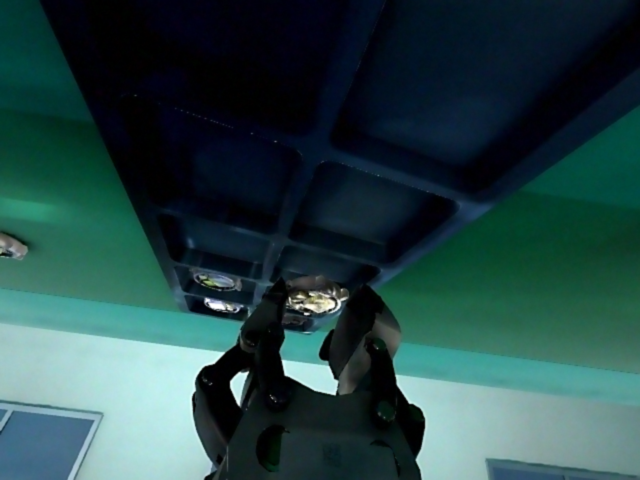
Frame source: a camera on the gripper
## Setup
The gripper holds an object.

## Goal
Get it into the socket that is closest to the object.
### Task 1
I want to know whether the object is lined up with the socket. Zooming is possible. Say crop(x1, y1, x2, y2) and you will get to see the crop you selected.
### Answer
crop(190, 180, 440, 430)
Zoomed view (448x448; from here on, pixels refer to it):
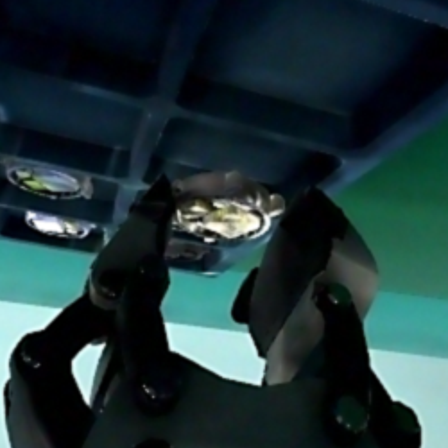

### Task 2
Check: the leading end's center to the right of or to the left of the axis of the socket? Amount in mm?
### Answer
left, 2.7 mm

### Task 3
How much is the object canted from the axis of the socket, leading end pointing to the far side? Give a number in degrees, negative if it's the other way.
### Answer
7

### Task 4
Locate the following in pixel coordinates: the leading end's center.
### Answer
(223, 195)

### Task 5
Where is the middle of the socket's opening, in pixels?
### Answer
(233, 172)

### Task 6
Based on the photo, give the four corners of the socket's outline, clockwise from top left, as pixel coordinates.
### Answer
(168, 114), (347, 159), (278, 213), (139, 183)

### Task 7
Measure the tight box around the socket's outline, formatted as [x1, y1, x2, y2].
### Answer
[139, 114, 347, 213]

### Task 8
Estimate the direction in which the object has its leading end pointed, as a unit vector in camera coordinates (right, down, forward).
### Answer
[0.09, -0.77, 0.63]

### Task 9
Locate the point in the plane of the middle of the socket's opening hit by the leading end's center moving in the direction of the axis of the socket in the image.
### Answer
(226, 172)

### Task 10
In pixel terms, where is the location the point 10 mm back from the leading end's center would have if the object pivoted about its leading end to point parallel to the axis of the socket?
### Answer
(220, 221)
